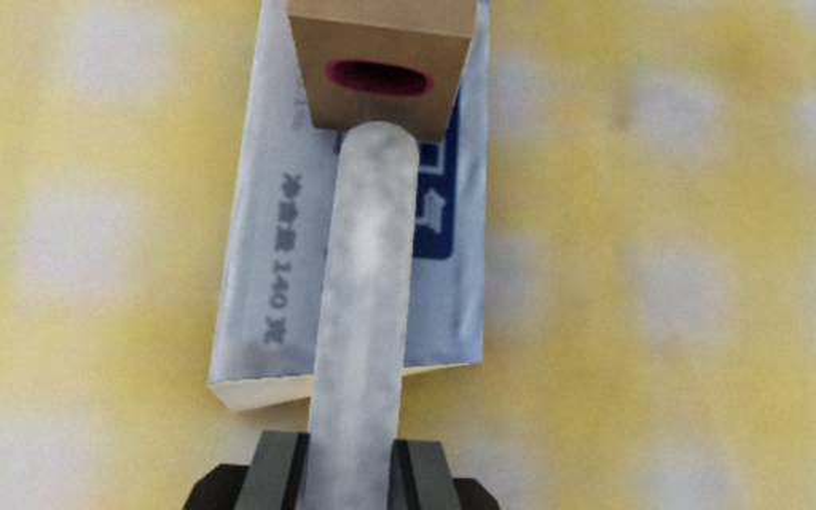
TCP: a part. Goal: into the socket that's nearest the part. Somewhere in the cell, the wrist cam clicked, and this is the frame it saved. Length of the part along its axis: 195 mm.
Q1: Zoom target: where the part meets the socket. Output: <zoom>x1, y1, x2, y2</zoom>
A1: <zoom>90, 50, 520, 480</zoom>
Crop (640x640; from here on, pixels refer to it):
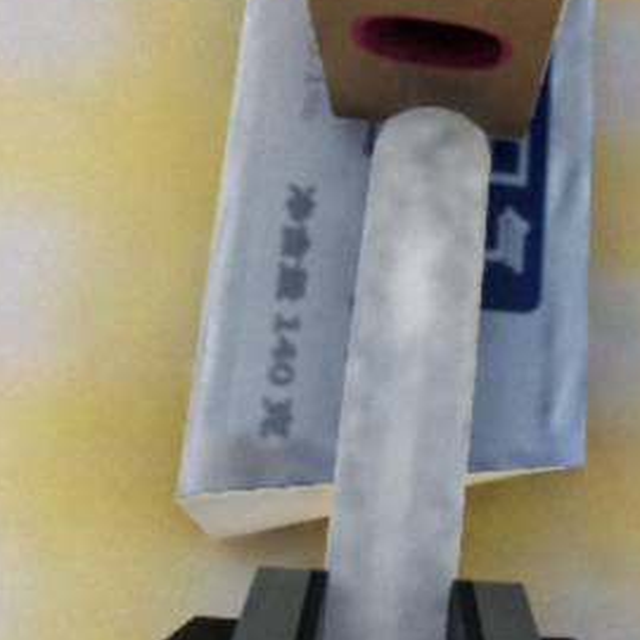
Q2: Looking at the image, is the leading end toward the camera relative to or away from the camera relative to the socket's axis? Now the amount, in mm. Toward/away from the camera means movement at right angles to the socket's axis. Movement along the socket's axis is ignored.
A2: Away, 11 mm
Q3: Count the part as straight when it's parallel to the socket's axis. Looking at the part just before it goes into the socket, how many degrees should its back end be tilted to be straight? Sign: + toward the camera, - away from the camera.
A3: -3°
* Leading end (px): [438, 110]
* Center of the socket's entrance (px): [431, 44]
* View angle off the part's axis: 62 degrees
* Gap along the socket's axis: 3 mm
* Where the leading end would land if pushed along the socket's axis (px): [440, 91]
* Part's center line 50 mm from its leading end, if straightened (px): [389, 525]
